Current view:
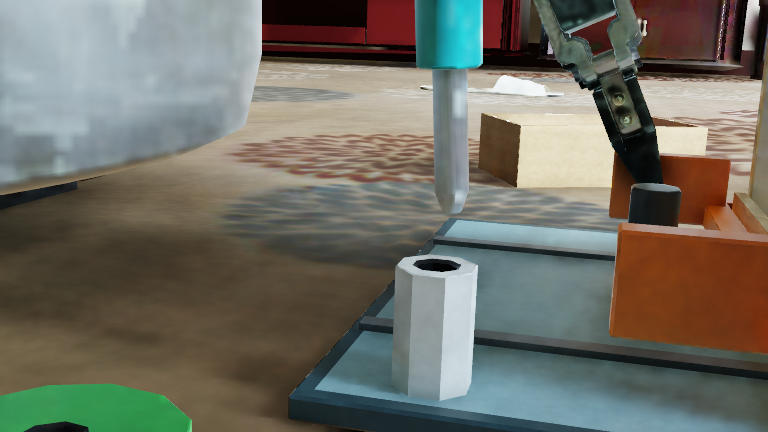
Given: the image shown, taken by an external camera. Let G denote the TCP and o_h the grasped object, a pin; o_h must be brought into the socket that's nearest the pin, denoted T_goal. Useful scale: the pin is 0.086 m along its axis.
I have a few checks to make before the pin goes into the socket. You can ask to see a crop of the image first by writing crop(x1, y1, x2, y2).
crop(340, 80, 570, 310)
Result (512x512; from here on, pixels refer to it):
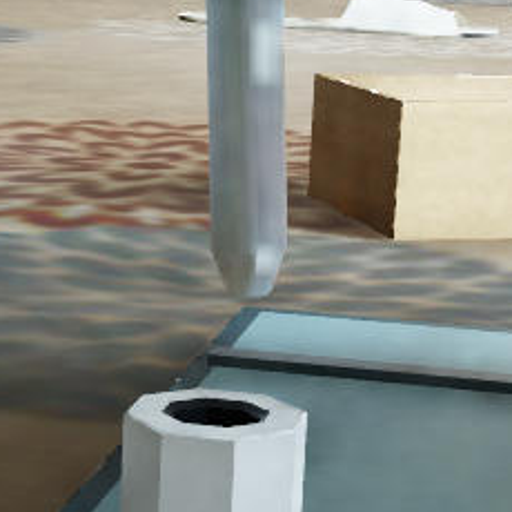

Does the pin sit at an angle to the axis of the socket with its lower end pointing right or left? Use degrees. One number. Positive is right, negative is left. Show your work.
Lower end at (249, 293)
30 mm back along its center line: (245, 55)
If it were straight, that would be at (261, 55)
The difference has a component of 15.8 px left
At about 8.16 px/mm, that's 15.8 / 8.16 = 1.9 mm
Its top leans asin(1.9 / 30) = 4° that way, so its lower end points right
Answer: 4

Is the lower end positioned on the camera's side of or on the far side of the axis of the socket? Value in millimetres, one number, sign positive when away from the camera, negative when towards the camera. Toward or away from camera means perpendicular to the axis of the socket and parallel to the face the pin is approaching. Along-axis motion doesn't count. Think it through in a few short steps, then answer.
Lower end at (249, 293), socket at (216, 411)
Gap along the axis ≈ 15.3 mm
Pushed straight in, it lands at (243, 410)
Its miss has a component of 3.2 px away from the camera
Scale that way ≈ 2.09 px/mm
Offset = 3.2 / 2.09 = 1.5 mm
Answer: 1.5
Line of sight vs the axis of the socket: 74 degrees
